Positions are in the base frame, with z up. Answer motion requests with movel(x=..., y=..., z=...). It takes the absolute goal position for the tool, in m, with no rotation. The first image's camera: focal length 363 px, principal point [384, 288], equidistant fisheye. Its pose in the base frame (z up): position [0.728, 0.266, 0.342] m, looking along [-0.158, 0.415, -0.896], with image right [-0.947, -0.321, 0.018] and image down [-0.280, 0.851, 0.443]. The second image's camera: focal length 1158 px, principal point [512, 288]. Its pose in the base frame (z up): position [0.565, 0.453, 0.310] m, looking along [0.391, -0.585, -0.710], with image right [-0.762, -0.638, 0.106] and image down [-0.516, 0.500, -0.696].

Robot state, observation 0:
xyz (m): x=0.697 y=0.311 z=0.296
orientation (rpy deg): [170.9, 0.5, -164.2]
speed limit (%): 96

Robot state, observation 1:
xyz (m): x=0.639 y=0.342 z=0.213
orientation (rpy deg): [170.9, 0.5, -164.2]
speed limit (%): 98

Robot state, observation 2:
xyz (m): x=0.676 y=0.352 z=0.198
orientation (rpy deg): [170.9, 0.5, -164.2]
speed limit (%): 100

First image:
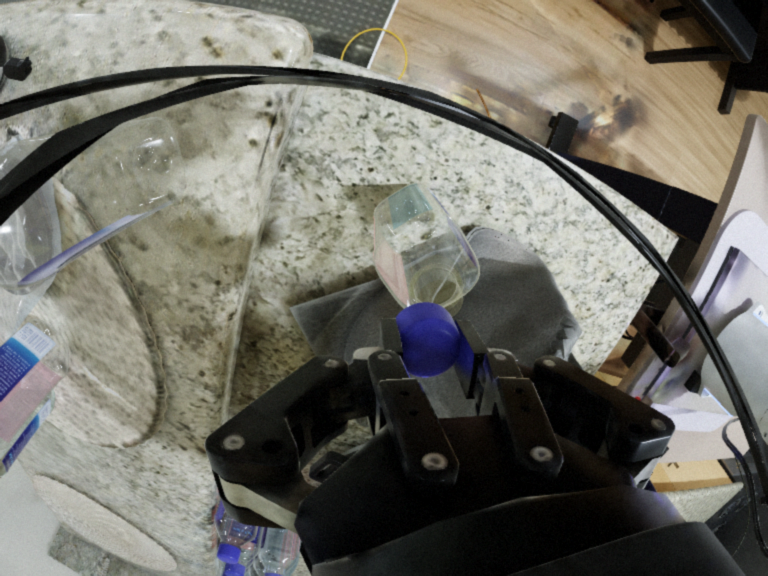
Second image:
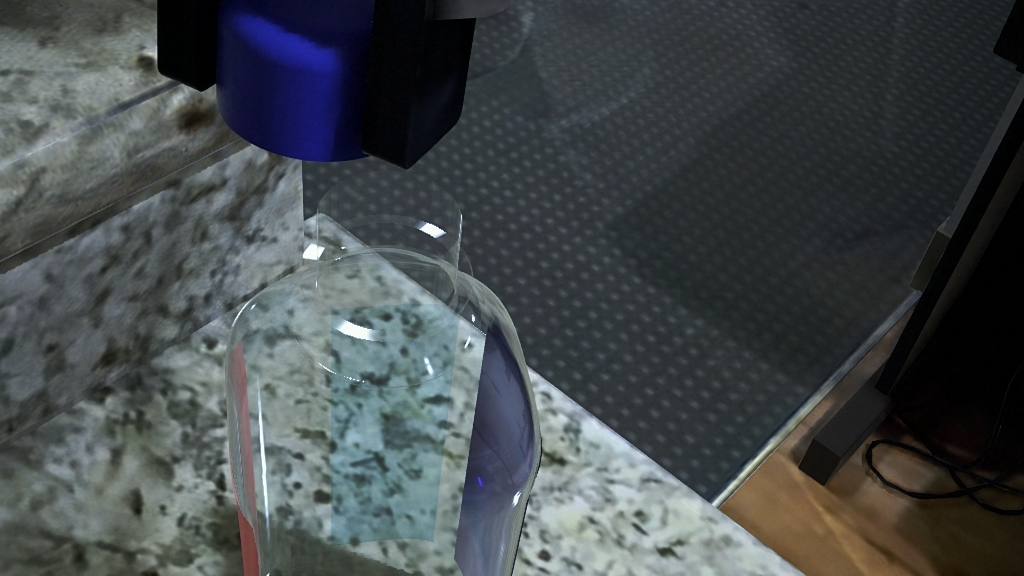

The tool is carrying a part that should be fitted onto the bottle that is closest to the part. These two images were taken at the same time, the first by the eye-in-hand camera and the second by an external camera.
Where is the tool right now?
x=0.676 y=0.352 z=0.198
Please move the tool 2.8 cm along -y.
movel(x=0.676, y=0.324, z=0.198)
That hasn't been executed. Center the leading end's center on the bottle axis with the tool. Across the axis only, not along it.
movel(x=0.666, y=0.344, z=0.198)
